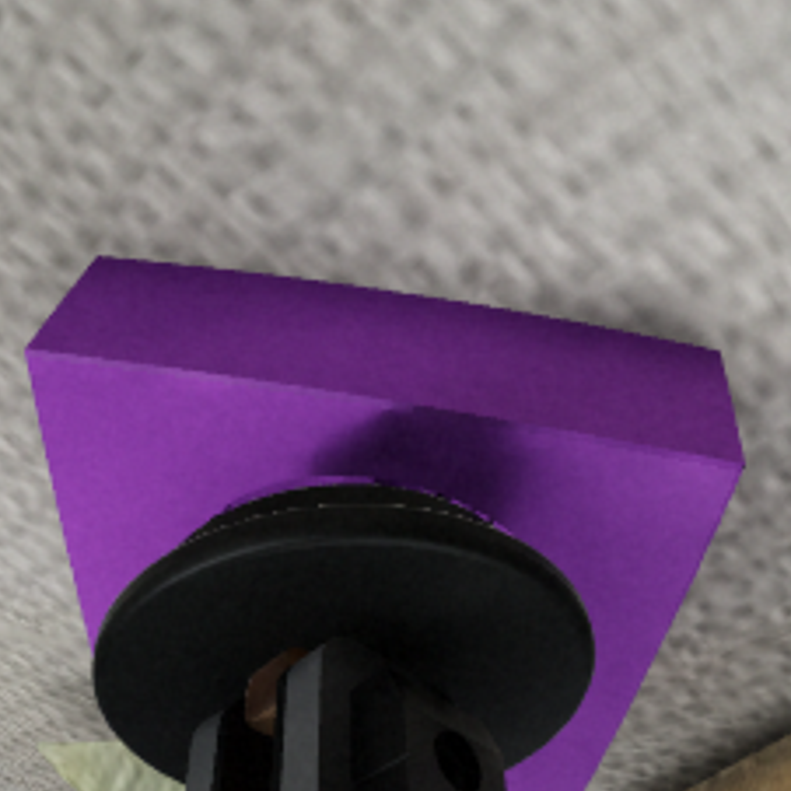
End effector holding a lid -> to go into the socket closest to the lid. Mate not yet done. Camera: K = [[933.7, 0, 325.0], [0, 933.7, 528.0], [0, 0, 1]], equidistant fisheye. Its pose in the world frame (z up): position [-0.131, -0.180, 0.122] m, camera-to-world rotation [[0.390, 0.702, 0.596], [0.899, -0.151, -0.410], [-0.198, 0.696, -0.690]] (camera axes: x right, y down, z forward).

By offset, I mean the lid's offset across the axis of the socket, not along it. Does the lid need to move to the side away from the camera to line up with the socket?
Yes
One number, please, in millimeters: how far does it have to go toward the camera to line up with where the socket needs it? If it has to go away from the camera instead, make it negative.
-26 mm
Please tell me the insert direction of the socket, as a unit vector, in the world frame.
[0.00, 0.00, -1.00]
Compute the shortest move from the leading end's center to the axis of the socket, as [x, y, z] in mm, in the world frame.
[24.8, -9.9, 0.0]
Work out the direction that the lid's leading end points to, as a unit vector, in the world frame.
[-0.12, -0.20, -0.97]
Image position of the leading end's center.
[341, 620]
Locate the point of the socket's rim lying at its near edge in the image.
[403, 483]
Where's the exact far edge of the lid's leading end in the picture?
[320, 721]
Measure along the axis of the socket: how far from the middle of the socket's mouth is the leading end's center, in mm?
22 mm
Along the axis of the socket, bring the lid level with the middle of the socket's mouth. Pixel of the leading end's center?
[370, 501]
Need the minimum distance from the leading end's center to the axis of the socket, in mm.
27 mm
